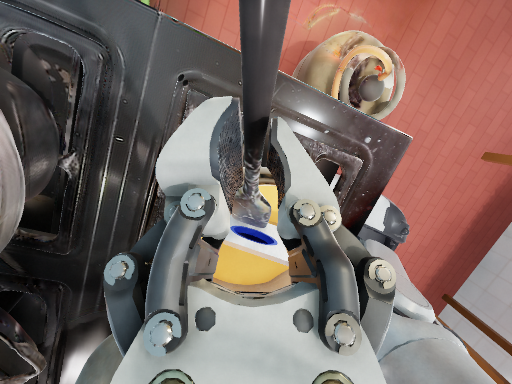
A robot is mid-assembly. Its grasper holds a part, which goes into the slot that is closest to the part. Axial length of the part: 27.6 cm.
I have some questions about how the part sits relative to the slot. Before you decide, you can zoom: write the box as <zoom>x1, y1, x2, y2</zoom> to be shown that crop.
<zoom>150, 130, 310, 290</zoom>
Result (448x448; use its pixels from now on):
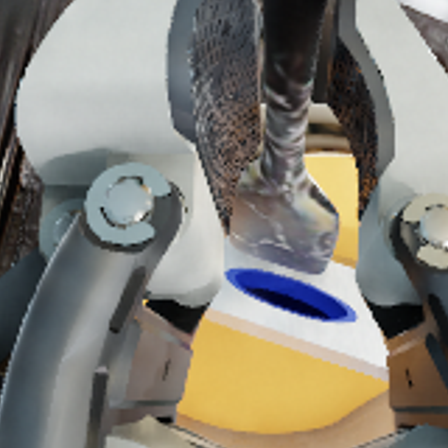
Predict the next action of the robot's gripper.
Swing the part's back end 10.2° toward the bottom of the picture, pivoting on its leading end. Move the part 6.0 mm to the right and 11.2 mm toward the bottom of the picture. Then slide it straight in.
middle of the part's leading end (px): [275, 264]
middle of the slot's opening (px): [291, 295]
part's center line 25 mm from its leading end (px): [277, 237]
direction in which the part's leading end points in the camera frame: [-0.06, 0.50, 0.86]
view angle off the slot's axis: 9.4°
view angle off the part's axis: 21.4°
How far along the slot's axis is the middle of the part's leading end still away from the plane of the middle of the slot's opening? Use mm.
Unclear when looking along the axis: probably 0 to 5 mm. A look from the side would settle it.
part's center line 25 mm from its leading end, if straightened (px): [279, 250]
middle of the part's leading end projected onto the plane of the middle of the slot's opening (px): [275, 265]
